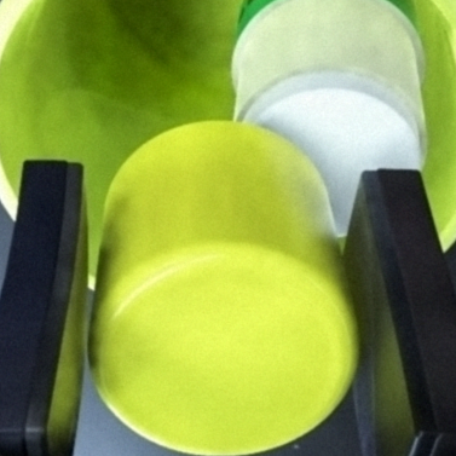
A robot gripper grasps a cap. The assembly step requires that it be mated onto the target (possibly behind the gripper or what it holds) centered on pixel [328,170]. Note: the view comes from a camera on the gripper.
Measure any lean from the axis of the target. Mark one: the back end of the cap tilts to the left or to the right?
right
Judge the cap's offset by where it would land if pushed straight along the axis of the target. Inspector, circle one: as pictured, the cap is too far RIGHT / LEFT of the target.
Left
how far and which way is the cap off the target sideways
14.6 mm left
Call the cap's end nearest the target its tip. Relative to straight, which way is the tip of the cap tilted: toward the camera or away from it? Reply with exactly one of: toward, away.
away
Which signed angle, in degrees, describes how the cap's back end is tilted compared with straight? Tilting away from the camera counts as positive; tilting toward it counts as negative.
-7°
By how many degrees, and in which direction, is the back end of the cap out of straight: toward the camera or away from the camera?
7°, toward the camera
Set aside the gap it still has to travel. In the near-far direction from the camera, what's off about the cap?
It's too far from the camera.
